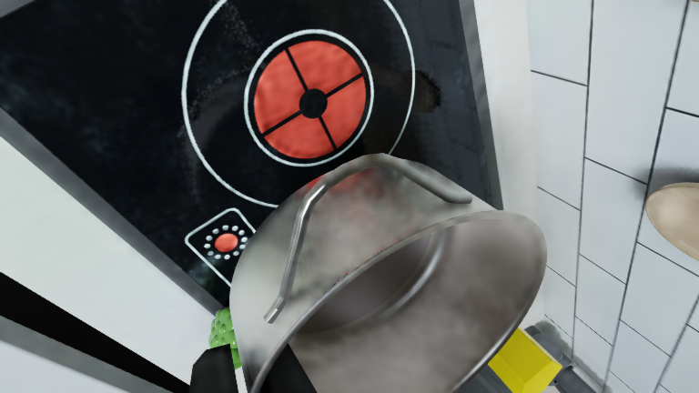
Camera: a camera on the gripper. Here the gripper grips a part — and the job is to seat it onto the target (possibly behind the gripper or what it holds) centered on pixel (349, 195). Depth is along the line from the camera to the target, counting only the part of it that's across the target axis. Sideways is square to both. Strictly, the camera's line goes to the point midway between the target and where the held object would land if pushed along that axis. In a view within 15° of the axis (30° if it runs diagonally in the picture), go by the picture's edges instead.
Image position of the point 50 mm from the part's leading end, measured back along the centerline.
(413, 349)
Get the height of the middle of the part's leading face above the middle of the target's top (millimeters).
40.2 mm
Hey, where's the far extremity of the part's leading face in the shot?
(389, 302)
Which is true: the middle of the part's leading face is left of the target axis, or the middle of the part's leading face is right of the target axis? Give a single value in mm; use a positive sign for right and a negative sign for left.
-20.4
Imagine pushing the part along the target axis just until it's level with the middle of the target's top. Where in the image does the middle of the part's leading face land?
(316, 214)
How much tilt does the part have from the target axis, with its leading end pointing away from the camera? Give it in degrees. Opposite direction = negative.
-4
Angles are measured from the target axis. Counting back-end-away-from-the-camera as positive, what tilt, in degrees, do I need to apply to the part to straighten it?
-4 degrees
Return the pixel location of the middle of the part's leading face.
(349, 259)
